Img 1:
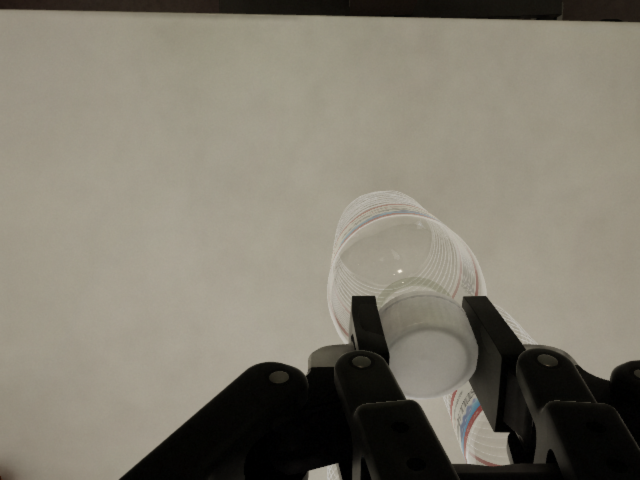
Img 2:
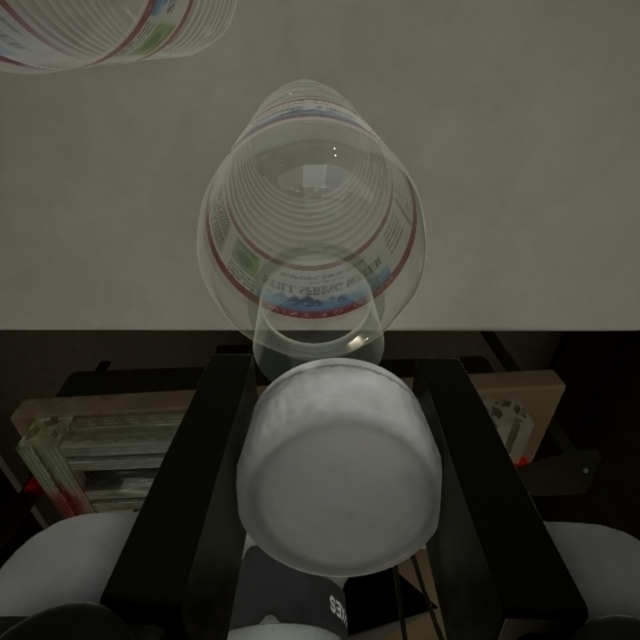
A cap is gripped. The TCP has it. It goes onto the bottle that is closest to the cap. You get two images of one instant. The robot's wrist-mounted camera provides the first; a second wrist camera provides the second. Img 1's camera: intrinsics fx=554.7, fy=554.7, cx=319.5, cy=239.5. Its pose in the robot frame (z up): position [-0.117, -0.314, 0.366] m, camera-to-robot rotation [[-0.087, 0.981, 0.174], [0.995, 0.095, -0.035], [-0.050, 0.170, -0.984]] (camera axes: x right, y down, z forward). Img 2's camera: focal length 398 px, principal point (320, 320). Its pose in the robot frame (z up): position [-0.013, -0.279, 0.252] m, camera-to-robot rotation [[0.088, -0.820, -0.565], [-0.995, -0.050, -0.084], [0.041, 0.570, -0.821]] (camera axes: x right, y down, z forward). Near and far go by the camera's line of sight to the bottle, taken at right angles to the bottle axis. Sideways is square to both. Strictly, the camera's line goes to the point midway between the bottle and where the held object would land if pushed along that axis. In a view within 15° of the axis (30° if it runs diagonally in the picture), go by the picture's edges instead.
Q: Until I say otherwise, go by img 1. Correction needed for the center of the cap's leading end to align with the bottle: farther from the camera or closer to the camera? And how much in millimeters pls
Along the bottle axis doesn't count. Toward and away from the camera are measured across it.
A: Farther, 6.3 mm
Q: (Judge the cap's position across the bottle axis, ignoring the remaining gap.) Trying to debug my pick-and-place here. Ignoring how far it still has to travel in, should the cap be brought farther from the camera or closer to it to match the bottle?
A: Farther
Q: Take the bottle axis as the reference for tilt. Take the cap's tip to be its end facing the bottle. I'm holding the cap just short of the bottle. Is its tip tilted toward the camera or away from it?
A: Toward the camera.
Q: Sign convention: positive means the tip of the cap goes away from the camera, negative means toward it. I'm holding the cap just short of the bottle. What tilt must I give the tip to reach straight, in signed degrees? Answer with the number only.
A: 17
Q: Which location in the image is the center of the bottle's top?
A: (414, 319)
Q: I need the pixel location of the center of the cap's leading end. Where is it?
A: (418, 331)
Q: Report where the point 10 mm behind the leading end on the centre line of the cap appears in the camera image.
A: (425, 352)
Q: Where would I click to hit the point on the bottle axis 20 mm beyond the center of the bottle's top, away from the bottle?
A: (422, 339)
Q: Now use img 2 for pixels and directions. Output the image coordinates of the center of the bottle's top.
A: (316, 309)
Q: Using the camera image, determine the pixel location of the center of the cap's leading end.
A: (337, 435)
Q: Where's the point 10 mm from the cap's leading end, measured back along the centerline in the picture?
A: (338, 478)
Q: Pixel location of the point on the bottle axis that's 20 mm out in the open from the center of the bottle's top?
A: (320, 372)
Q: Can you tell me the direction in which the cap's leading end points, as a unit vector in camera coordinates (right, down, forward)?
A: [0.02, -0.31, 0.95]
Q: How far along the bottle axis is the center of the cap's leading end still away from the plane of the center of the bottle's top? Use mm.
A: 29.0 mm
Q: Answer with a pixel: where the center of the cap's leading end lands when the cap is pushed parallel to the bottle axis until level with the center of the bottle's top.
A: (327, 331)
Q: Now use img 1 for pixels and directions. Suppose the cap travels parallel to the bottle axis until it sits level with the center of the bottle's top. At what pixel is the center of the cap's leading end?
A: (408, 303)
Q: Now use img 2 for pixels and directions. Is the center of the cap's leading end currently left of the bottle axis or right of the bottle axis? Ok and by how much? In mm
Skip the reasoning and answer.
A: Right, 1.9 mm
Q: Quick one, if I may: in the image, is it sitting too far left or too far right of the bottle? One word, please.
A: right
